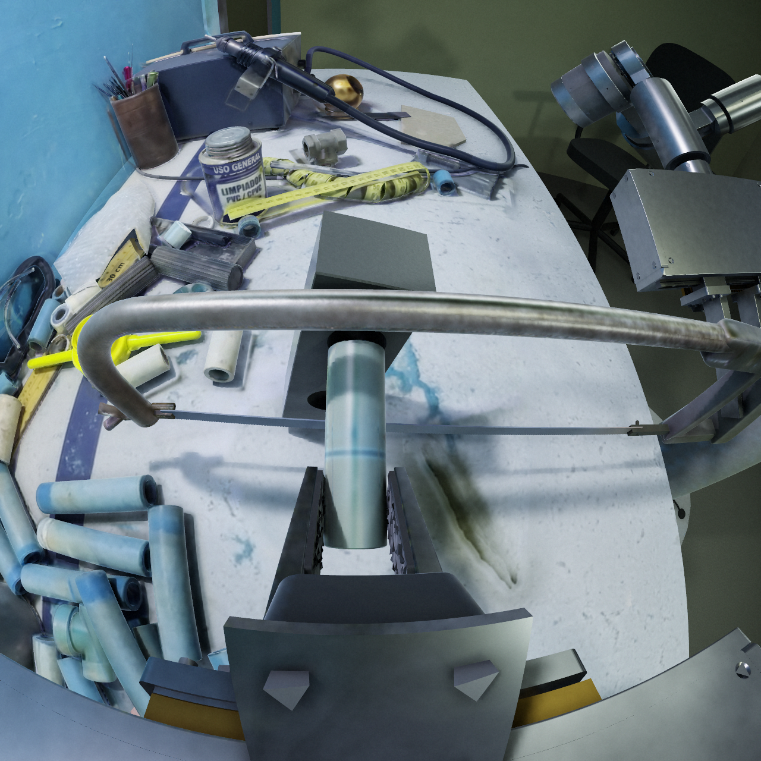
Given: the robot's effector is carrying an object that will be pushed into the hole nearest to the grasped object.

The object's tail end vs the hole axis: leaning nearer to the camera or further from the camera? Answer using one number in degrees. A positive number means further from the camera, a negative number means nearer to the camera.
9

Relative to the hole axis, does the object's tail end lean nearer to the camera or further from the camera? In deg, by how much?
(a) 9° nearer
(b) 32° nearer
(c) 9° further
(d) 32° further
c

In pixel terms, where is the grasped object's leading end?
(356, 351)

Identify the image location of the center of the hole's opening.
(356, 343)

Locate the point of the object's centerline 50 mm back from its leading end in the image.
(355, 469)

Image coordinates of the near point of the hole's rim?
(357, 325)

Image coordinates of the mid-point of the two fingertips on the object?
(355, 494)

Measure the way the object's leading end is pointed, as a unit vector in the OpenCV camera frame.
[-0.01, -0.94, 0.33]

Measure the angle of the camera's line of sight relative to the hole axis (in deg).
56°

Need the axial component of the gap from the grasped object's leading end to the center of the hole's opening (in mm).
4 mm

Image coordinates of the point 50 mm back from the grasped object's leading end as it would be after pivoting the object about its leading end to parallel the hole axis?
(356, 465)

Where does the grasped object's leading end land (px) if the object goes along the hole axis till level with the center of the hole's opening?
(356, 343)

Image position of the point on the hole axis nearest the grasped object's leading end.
(356, 351)
